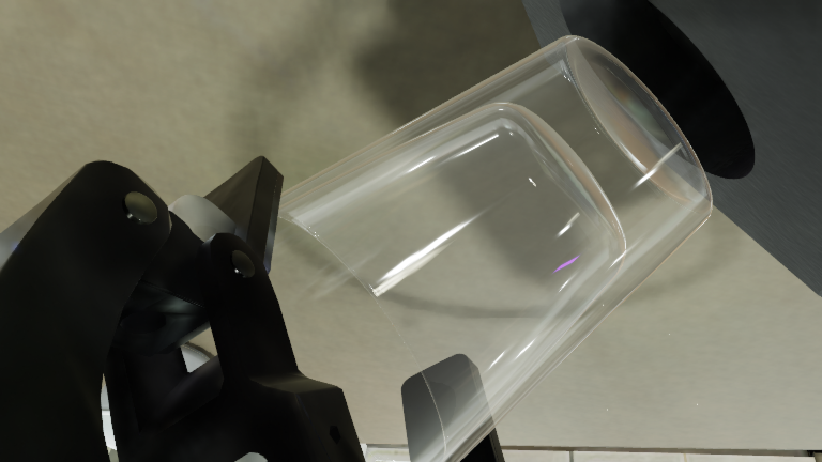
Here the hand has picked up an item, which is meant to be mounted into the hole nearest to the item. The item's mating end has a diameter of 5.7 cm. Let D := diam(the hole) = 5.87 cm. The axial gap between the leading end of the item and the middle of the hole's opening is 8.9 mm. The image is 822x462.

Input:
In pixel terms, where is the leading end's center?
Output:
(633, 126)
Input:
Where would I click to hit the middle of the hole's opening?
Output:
(646, 78)
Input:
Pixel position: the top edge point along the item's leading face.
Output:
(563, 38)
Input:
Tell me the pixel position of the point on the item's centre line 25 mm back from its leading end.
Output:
(541, 195)
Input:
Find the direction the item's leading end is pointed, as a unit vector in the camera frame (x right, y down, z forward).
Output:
[0.79, -0.60, -0.13]
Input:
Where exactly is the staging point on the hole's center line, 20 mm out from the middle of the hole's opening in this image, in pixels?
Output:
(575, 139)
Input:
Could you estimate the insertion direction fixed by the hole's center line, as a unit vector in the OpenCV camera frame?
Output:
[0.75, -0.65, -0.14]
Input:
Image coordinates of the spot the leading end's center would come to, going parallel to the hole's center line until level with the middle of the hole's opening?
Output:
(666, 99)
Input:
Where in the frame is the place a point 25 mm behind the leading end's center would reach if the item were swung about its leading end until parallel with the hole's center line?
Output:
(545, 200)
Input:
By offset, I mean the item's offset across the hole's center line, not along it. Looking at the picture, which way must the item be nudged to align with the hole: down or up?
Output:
Up
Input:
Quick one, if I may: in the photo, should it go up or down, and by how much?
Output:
Up, 6.3 mm
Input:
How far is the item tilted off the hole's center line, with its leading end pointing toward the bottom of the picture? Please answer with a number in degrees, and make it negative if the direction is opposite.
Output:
+3.5
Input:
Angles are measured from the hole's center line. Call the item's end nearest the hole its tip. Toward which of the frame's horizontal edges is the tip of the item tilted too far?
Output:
Toward the bottom edge
